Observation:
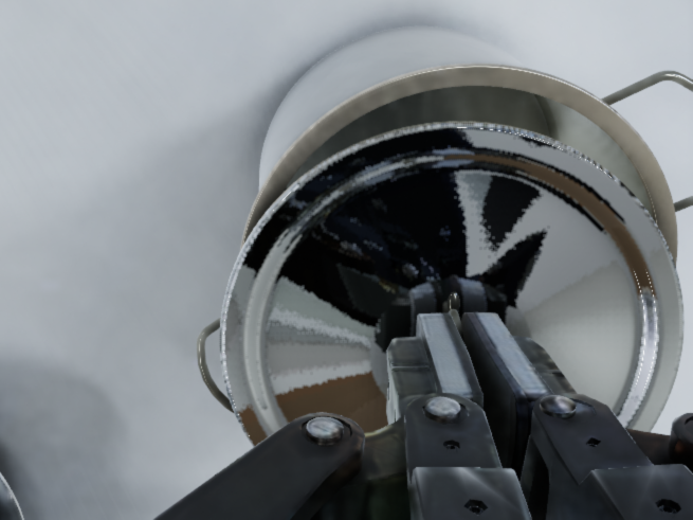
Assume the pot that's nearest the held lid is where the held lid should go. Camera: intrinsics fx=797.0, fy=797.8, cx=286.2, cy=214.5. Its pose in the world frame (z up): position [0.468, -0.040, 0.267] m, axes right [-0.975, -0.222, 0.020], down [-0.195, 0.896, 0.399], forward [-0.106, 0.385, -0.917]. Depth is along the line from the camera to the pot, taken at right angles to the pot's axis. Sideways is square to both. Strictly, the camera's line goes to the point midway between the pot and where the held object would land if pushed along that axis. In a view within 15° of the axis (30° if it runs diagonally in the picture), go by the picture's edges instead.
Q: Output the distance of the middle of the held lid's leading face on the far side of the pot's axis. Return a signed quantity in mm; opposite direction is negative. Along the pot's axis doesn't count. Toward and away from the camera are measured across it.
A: 9.7
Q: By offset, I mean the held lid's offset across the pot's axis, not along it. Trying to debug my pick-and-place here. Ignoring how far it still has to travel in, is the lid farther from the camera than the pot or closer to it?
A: Farther
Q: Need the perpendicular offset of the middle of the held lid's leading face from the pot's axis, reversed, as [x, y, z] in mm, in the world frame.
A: [-0.1, -12.1, 0.0]
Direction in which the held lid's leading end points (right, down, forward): [0.03, -0.30, 0.95]
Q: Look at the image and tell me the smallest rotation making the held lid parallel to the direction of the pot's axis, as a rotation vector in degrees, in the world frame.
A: [-6, -4, 0]
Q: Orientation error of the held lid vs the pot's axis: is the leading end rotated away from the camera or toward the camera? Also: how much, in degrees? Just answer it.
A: Away, 6.8 degrees
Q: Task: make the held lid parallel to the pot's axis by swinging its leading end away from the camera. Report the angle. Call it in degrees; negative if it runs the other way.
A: -6.8
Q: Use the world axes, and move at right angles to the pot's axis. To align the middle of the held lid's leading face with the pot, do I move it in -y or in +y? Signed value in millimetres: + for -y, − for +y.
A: 12.1
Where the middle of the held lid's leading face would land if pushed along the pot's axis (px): [440, 327]
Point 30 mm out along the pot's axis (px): [491, 357]
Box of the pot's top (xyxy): [237, 63, 679, 455]
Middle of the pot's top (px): [457, 281]
